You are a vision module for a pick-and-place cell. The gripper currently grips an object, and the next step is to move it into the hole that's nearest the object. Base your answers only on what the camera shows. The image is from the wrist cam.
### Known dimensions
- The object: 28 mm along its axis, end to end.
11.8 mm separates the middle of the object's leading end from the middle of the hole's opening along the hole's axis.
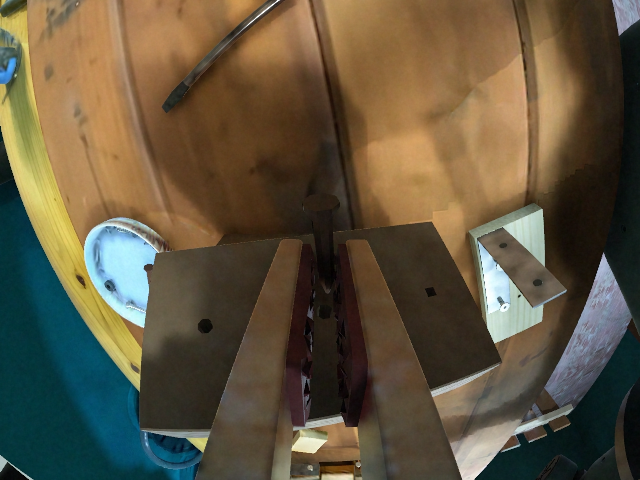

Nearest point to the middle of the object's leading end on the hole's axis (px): (327, 292)
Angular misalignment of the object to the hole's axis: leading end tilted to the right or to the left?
Right
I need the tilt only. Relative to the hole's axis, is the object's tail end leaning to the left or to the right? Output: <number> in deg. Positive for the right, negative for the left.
-9
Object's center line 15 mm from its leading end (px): (324, 248)
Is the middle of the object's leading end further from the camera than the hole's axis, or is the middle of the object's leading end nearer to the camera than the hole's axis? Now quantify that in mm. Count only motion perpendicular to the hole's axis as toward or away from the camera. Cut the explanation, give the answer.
0.0 mm
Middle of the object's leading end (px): (327, 292)
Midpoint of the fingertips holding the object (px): (323, 272)
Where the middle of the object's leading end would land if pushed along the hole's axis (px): (324, 311)
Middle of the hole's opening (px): (324, 311)
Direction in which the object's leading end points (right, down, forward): [0.07, 0.81, 0.58]
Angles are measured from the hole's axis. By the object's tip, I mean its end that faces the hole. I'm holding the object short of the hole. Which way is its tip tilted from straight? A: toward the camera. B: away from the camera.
A
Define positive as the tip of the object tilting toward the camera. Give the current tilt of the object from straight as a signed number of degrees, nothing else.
13
